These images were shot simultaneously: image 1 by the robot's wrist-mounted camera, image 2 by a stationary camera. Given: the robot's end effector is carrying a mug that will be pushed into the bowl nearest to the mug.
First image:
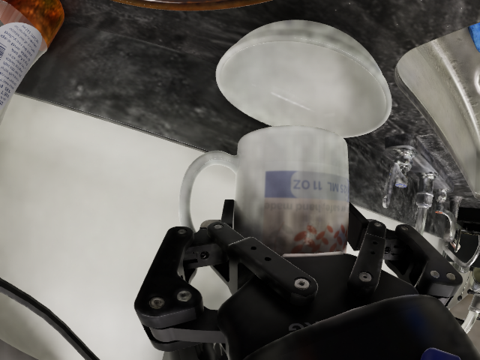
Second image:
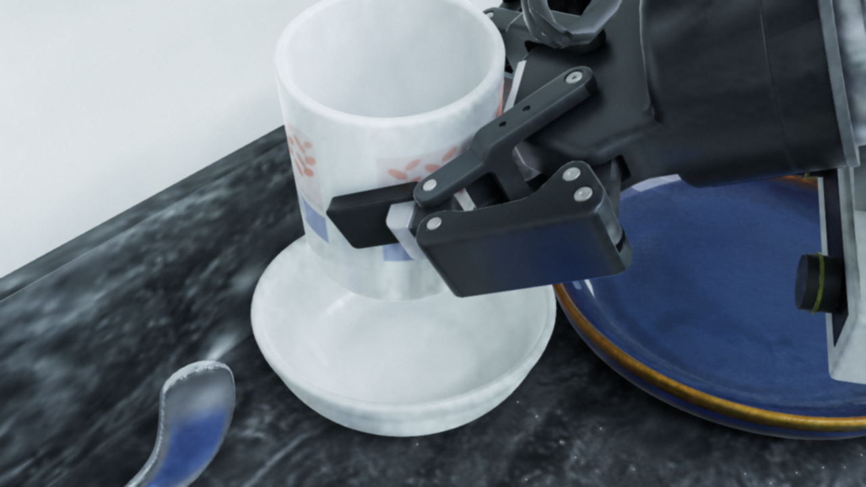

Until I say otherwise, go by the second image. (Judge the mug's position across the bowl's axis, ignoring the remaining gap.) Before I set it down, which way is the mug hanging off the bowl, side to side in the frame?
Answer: Left
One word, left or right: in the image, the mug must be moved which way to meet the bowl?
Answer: right
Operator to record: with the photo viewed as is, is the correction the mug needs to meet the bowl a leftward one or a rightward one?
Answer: Rightward
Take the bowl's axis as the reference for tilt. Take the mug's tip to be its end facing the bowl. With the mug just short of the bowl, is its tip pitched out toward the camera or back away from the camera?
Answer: Back away from the camera
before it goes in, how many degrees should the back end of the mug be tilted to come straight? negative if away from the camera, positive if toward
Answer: -12°
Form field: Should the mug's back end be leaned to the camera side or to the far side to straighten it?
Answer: The back end should be leaned 12° to the far side.
